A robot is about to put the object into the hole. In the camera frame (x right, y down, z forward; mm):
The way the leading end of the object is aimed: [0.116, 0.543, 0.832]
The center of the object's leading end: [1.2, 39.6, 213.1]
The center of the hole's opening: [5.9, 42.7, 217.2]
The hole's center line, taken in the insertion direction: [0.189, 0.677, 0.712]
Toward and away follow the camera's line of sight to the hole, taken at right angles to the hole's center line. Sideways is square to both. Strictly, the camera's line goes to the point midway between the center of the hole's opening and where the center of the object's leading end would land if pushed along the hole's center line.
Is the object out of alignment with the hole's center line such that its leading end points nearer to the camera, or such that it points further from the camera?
further
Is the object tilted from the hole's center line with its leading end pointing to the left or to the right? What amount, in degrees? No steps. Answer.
left, 1°
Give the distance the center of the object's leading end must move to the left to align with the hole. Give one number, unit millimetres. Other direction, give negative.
-3.7
